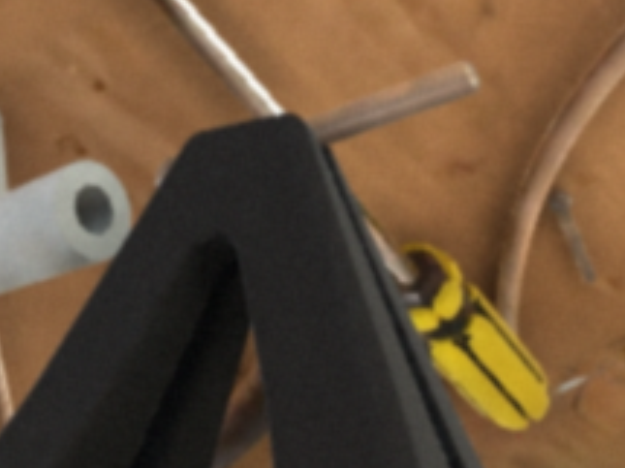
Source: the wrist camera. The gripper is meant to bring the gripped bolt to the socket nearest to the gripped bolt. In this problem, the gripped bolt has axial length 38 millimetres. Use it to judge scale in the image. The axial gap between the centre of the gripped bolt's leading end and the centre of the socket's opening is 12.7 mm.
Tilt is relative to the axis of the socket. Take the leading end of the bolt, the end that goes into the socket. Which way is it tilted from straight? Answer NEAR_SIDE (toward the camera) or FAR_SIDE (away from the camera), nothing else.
NEAR_SIDE
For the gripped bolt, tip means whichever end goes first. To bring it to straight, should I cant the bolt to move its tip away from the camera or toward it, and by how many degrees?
Tip away from the camera, 14°
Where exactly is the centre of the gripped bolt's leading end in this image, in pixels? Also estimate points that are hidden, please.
(162, 187)
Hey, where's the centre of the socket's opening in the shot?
(94, 209)
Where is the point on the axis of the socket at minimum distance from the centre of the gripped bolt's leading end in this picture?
(161, 183)
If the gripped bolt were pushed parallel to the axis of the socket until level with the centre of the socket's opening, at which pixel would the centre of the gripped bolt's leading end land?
(94, 212)
